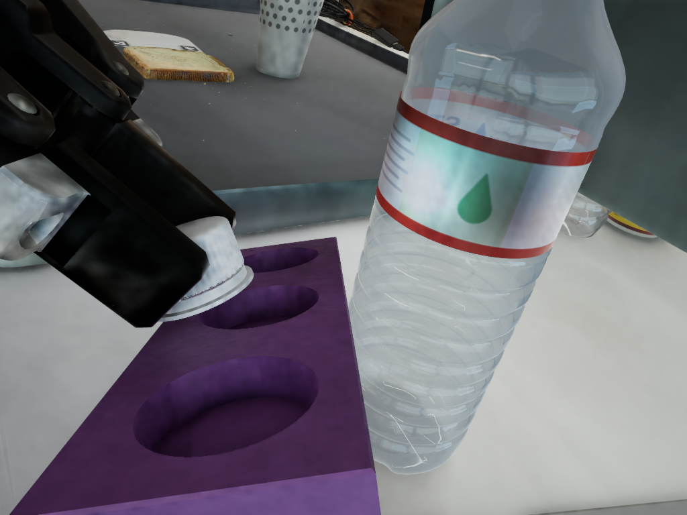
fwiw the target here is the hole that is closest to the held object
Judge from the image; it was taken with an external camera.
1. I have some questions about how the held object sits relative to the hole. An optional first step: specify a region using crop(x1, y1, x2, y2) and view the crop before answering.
crop(10, 110, 390, 490)
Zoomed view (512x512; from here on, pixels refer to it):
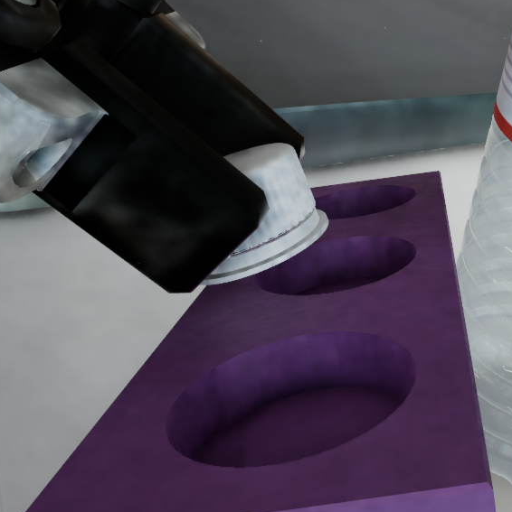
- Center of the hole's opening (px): [336, 262]
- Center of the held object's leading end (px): [259, 248]
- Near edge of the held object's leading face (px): [260, 274]
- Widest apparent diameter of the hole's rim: 164 px
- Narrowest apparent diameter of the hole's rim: 52 px
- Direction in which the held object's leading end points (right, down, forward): [0.29, 0.90, 0.33]
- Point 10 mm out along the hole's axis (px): [328, 215]
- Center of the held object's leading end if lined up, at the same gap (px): [329, 223]
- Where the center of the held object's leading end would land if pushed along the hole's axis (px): [268, 290]
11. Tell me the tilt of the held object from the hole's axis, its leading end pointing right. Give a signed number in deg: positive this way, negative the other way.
11
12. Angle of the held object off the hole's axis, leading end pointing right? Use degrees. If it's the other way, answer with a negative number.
11
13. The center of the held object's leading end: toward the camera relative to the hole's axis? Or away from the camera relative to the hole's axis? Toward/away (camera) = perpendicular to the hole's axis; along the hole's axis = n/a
Toward
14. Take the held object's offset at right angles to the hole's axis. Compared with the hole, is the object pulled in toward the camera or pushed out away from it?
Pulled in
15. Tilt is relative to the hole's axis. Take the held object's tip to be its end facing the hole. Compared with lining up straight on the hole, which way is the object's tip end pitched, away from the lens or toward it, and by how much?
Away from the lens, 2°
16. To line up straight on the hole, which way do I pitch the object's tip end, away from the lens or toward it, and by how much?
Toward the lens, 2°
